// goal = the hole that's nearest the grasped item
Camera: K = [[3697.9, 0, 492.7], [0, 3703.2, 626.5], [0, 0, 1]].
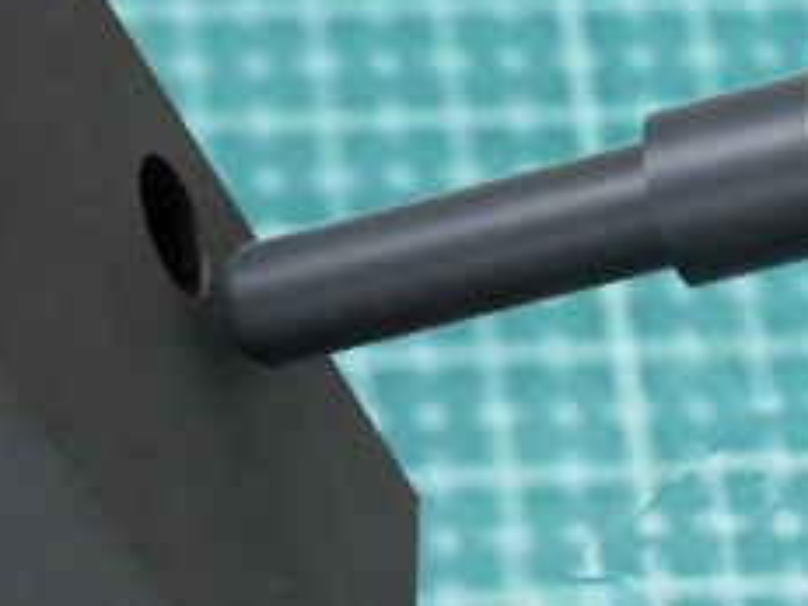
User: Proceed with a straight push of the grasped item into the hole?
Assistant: No. Tilt the grasped item's back end 4° up in the image, pivoting on its leading end. Move the grasped item 5 mm up in the image and 1 mm toward the camera. Then slide it straight in.
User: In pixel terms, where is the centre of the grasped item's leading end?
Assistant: (241, 311)
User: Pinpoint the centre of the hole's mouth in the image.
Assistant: (174, 226)
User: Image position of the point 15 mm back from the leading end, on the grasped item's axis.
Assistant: (519, 239)
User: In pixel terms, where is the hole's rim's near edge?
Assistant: (149, 233)
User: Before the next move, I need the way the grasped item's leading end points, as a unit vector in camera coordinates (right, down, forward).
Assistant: [-0.93, 0.21, 0.30]
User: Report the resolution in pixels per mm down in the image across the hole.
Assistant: 20.1
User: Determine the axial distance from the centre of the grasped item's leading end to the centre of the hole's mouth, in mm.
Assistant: 2
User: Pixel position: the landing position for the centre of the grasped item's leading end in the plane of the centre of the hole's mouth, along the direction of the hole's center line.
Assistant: (210, 321)
